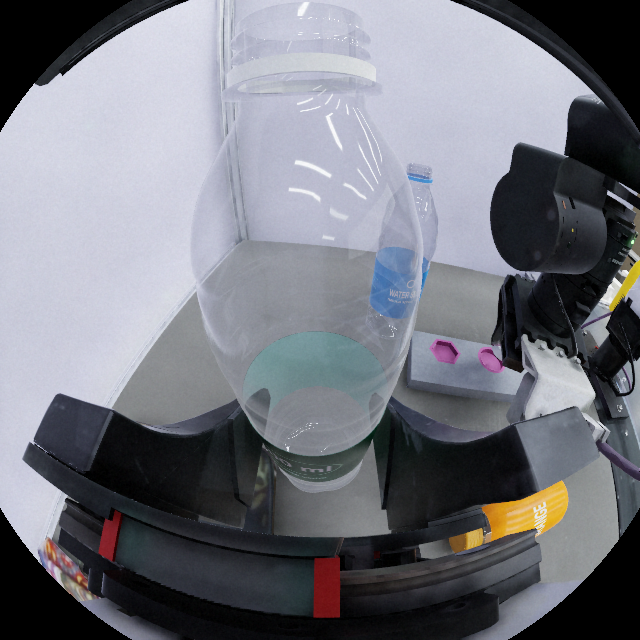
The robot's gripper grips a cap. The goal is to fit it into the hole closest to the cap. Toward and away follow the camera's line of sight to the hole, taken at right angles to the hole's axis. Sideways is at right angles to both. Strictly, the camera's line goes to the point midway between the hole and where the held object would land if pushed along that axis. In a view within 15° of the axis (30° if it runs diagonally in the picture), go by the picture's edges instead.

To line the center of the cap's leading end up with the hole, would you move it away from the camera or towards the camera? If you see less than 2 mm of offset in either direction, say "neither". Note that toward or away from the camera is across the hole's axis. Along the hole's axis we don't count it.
away

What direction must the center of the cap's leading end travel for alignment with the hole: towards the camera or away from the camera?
away
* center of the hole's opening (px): [491, 359]
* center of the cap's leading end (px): [502, 350]
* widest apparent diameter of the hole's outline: 26 px
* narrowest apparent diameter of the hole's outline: 17 px
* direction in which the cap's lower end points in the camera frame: [0.04, 0.68, 0.73]
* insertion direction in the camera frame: [-0.01, 0.73, 0.69]
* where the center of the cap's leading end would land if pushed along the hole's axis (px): [492, 365]
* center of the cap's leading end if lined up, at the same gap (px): [501, 345]
